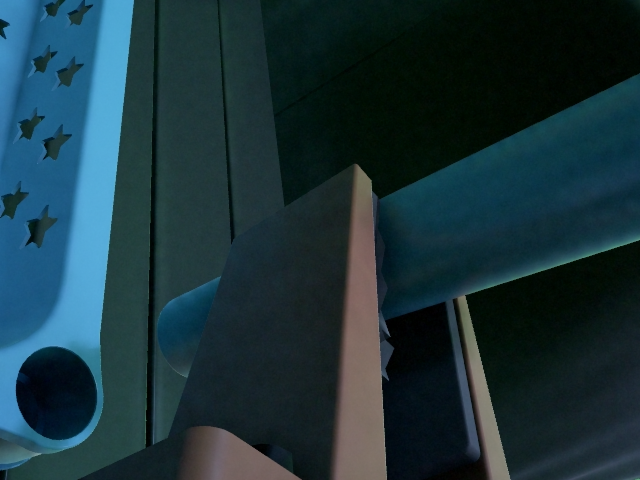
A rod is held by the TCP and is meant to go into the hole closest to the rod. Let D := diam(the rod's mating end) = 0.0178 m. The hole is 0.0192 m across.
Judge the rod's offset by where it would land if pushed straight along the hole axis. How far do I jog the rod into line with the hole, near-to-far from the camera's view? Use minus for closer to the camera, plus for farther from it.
-12.7 mm
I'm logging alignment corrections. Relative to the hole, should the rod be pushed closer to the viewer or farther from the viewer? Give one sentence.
It should be pushed closer to the viewer.
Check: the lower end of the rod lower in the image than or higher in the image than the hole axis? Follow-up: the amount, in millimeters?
Higher, 0.5 mm
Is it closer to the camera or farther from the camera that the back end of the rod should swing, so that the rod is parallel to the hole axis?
Farther
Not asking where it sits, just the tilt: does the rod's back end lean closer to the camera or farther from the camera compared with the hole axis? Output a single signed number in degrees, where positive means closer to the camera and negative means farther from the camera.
7
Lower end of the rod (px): (187, 338)
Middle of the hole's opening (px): (59, 391)
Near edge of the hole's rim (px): (19, 407)
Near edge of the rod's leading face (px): (156, 350)
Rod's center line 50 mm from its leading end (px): (386, 259)
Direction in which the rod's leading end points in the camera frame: [-0.78, 0.35, 0.52]
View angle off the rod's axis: 44°
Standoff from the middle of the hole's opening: 25.7 mm
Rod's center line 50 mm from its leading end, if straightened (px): (399, 254)
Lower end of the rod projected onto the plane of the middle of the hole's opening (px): (103, 371)
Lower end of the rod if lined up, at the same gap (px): (148, 356)
